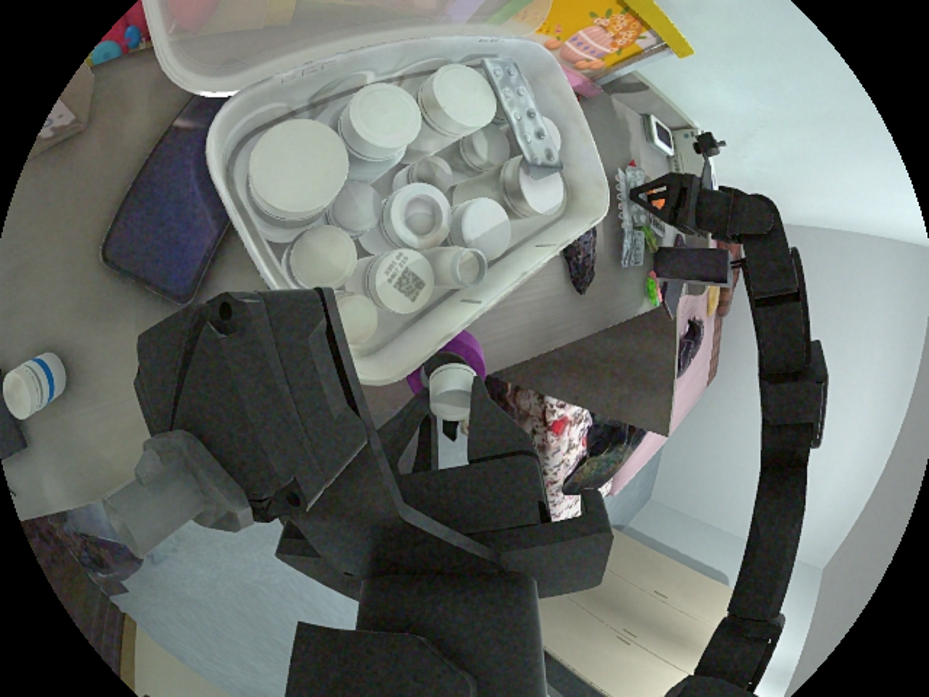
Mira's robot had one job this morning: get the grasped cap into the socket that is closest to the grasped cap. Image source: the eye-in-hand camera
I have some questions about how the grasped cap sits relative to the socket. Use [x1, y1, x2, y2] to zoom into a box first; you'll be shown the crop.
[360, 290, 510, 440]
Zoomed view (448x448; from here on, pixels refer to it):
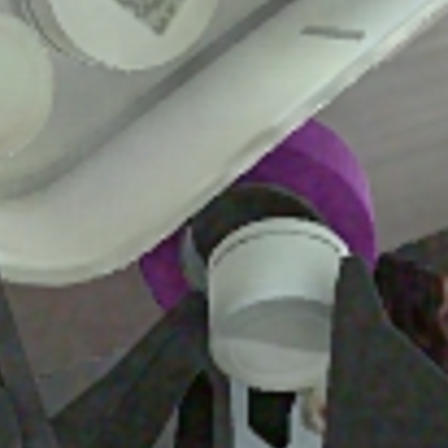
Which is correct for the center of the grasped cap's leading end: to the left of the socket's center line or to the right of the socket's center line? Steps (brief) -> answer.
Leading end at x=280, y=271, socket at x=256, y=254
Gap along the axis ≈ 6.5 mm
Pushed straight in, it lands at x=281, y=254
Its miss has a component of 24.5 px to the right
Scale that way ≈ 5.34 px/mm
Offset = 24.5 / 5.34 = 4.6 mm
Answer: right
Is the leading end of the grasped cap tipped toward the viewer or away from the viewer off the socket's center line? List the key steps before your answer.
If it were straight, the grasped cap would be seen about 29° from end-on
It's seen about 46° from end-on
Its rear end leans 46 - 29 = 17° away from the viewer, so its leading end points toward the viewer
Answer: toward
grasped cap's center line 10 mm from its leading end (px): x=283, y=312
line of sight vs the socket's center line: 28°
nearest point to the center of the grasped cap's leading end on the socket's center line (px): x=255, y=270
